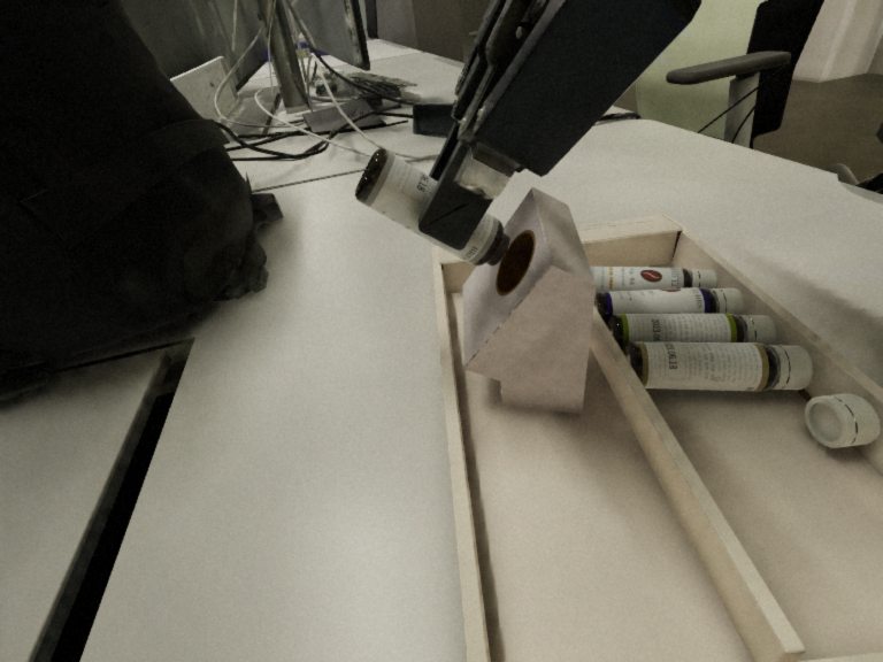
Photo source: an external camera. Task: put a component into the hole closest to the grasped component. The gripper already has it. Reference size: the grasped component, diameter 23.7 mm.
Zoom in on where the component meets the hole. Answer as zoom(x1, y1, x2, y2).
zoom(330, 120, 640, 430)
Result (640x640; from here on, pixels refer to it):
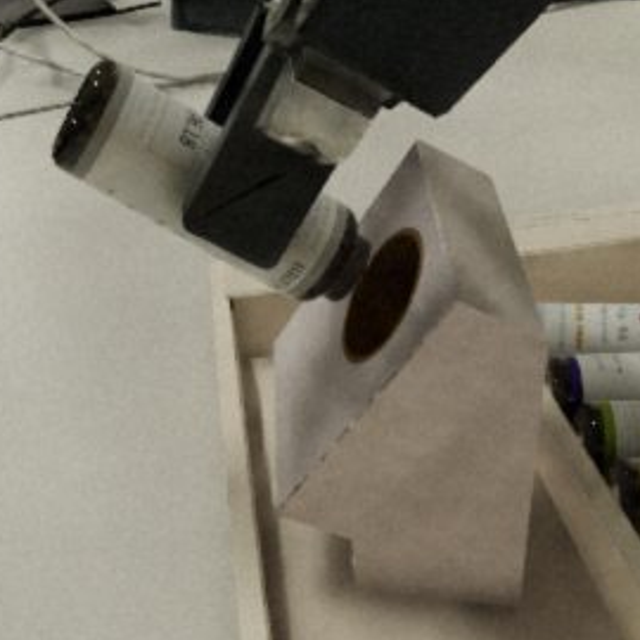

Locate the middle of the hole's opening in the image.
(380,296)

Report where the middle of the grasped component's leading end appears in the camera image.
(348,270)

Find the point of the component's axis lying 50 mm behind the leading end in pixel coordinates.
(156,157)

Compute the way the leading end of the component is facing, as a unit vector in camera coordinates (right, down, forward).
[0.84, 0.40, 0.36]

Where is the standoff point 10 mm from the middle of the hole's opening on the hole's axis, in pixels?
(341,278)

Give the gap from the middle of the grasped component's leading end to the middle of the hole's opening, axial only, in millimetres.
7.0 mm

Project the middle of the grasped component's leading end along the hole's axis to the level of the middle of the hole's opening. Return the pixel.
(374,282)

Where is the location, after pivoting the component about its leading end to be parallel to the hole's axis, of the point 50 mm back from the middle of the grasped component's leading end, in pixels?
(145,179)

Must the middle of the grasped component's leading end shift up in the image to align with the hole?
No

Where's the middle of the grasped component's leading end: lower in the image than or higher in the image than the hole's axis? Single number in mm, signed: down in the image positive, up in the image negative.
-2.3

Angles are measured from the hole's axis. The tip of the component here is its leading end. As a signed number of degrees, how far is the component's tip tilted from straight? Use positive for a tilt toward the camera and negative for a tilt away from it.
-2°

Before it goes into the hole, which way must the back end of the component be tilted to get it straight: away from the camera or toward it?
The back end must be tilted 2° away from the camera.

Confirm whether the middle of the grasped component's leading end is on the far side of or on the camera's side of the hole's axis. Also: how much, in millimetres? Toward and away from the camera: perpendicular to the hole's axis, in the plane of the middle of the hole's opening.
Far side, 6.4 mm

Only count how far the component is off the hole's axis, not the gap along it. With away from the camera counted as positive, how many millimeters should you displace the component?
-6.4 mm

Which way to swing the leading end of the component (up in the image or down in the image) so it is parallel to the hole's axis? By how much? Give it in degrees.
Up, 6°
